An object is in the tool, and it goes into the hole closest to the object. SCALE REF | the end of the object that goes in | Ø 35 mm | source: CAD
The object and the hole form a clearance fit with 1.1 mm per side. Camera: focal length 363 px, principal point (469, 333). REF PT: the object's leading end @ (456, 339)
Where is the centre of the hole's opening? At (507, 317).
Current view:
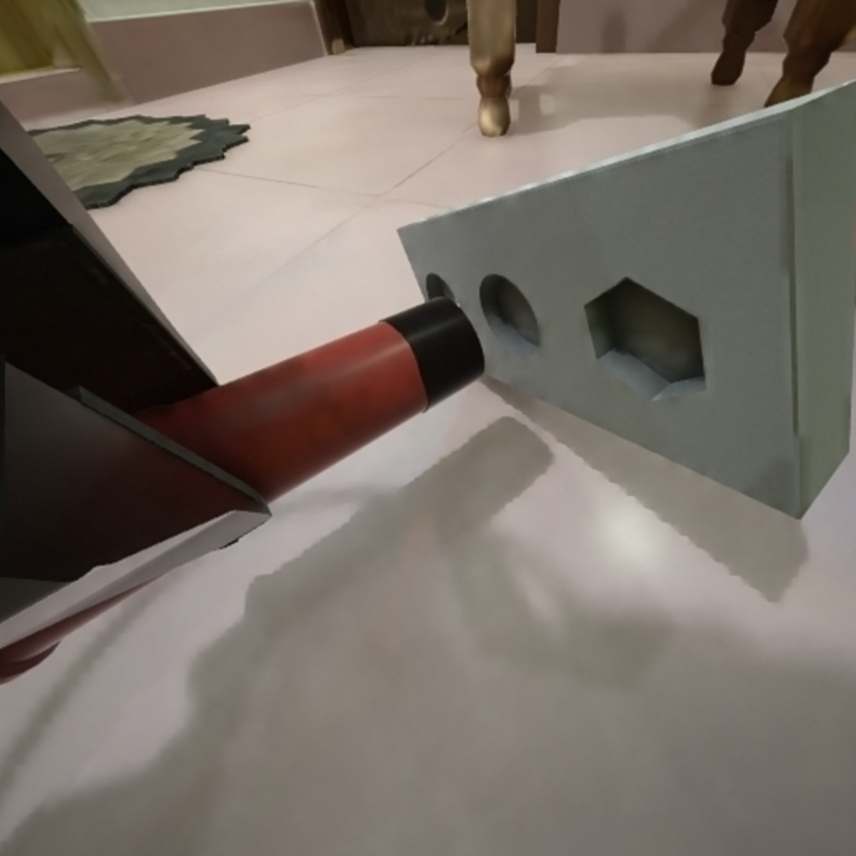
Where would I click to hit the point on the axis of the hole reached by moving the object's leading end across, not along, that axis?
(460, 343)
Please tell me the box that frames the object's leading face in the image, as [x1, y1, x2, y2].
[432, 296, 485, 380]
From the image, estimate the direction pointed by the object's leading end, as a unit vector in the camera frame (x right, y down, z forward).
[0.80, -0.40, 0.44]
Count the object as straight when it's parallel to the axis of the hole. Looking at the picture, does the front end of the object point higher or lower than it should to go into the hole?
lower
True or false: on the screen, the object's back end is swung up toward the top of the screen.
True
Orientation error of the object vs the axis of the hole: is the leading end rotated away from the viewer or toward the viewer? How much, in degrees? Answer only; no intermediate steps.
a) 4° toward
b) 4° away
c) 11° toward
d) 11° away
b
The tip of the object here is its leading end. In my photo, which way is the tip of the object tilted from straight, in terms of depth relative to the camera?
Away from the camera
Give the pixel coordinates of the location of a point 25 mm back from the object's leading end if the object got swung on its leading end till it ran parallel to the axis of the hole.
(398, 371)
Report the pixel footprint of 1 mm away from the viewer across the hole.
1.2
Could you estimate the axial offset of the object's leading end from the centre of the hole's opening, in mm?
22.9
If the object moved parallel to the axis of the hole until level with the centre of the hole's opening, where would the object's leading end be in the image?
(503, 313)
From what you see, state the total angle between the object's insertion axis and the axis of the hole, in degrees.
4
